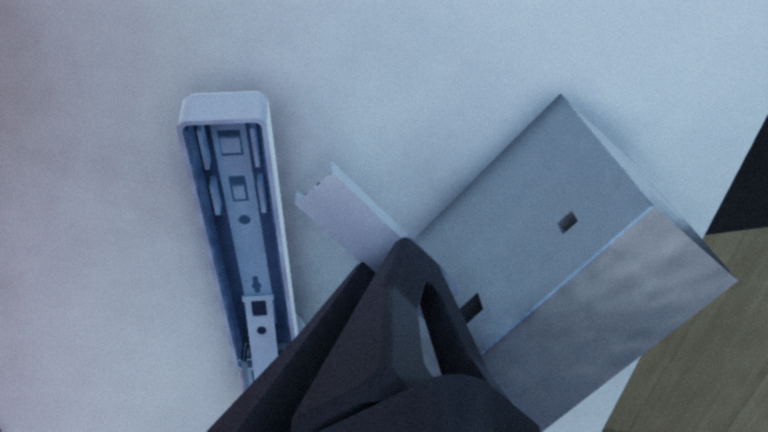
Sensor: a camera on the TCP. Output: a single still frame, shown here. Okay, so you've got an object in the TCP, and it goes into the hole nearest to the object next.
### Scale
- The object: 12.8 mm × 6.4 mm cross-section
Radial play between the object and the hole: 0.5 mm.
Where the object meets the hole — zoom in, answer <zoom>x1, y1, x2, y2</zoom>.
<zoom>280, 160, 520, 400</zoom>
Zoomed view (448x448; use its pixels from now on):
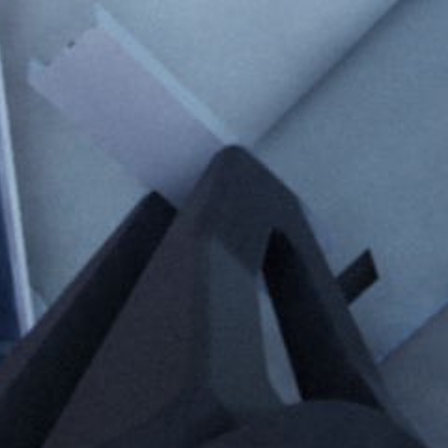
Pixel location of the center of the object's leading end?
(297,260)
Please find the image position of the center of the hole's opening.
(342,291)
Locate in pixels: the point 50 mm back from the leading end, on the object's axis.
(67,46)
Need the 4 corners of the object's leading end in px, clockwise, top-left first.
(262,271), (327,224), (334,249), (268,297)
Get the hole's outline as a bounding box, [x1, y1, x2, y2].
[307, 247, 379, 335]
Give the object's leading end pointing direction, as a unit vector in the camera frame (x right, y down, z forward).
[0.65, 0.63, 0.42]
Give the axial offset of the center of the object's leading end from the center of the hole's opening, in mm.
9.6 mm
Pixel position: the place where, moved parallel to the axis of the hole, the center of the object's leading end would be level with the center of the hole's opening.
(342,290)
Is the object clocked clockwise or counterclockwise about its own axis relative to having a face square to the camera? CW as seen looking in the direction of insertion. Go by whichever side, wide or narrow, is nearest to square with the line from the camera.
Clockwise
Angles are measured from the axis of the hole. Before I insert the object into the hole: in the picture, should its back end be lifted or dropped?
Dropped
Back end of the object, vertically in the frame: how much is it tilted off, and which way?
8°, up
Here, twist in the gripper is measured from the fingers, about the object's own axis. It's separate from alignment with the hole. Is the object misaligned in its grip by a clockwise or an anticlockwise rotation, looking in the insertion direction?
Anticlockwise
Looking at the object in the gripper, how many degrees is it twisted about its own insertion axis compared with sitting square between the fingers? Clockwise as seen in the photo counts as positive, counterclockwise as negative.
-12°
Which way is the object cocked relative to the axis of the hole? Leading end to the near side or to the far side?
Far side
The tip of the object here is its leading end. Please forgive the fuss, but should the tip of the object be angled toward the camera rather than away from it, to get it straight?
Yes
